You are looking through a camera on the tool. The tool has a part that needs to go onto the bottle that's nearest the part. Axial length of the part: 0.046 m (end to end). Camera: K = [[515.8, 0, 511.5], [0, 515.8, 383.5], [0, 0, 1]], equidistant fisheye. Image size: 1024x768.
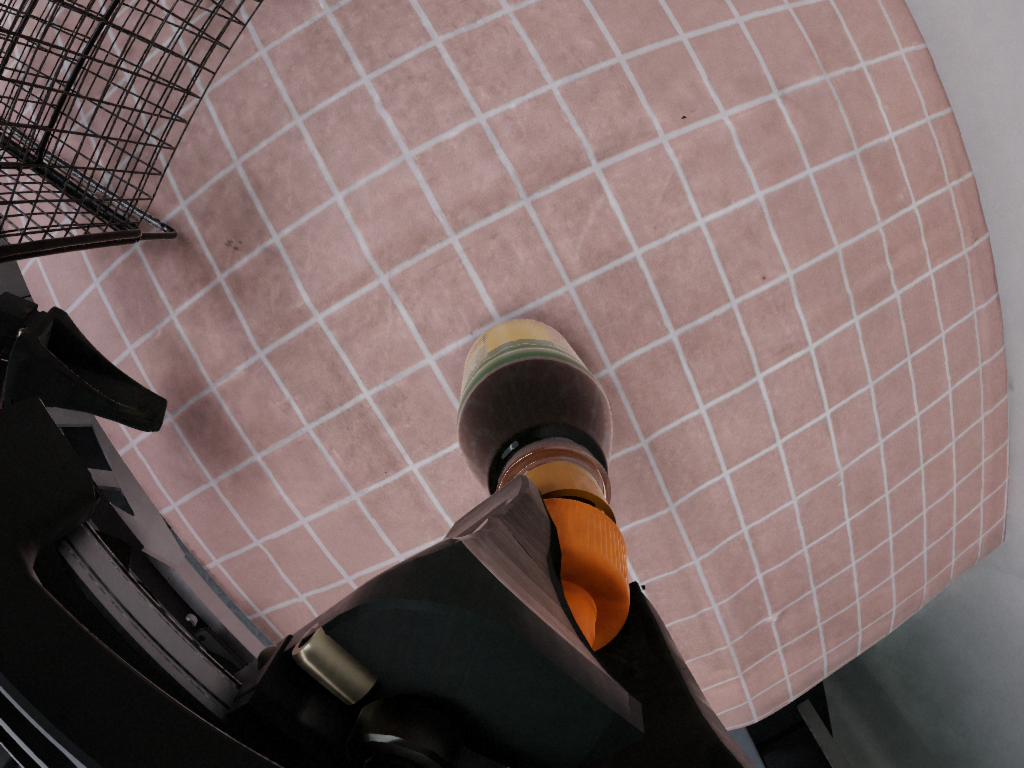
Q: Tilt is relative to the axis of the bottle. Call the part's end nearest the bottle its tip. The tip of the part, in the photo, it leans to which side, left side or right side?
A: right
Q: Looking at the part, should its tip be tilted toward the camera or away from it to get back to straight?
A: toward
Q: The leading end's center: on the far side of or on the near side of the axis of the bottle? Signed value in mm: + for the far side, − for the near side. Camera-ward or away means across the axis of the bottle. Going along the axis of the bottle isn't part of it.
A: 1.8
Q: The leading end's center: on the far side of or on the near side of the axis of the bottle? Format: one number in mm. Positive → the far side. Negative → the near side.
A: 1.8
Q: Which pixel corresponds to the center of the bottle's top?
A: (564, 535)
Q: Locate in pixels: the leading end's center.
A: (558, 556)
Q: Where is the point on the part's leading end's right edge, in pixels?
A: (626, 545)
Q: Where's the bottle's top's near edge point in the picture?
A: (553, 490)
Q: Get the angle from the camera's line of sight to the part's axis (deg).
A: 34
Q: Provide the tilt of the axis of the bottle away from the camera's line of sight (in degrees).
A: 34
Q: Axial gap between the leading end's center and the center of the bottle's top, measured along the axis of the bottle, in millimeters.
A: 5.2 mm
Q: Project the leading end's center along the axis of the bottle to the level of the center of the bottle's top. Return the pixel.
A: (555, 544)
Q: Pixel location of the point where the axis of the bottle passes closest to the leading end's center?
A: (567, 548)
